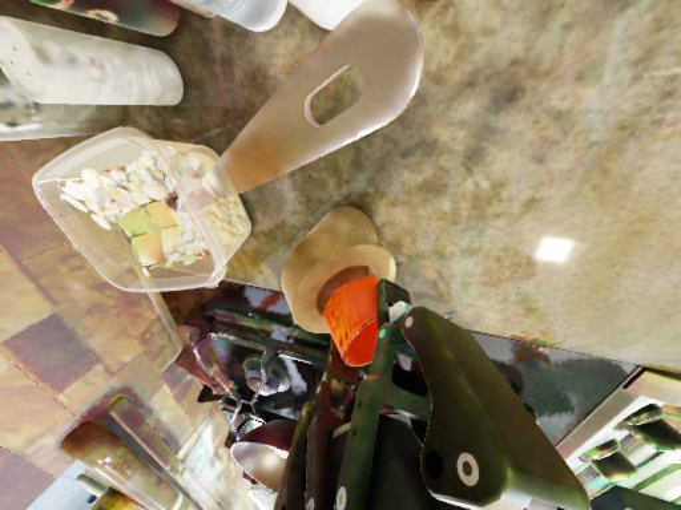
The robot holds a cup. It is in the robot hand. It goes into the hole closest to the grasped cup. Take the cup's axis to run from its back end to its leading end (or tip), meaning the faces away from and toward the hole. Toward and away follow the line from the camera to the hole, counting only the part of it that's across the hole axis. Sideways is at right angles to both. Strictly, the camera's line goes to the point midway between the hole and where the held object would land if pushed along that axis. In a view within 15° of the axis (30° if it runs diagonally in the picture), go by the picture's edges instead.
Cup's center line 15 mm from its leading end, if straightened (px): (364, 317)
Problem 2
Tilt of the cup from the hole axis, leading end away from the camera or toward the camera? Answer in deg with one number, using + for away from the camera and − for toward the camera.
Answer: -1
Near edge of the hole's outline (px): (335, 274)
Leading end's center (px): (353, 302)
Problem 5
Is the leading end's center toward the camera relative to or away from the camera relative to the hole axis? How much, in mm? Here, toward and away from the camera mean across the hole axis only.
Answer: Away, 3.2 mm
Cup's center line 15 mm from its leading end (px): (364, 317)
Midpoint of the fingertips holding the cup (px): (367, 308)
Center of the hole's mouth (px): (348, 293)
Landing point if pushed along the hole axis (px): (349, 296)
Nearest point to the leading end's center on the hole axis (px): (352, 299)
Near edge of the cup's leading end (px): (341, 284)
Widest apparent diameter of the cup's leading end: 68 px
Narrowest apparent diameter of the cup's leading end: 38 px
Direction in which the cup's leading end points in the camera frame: [-0.45, -0.55, 0.70]
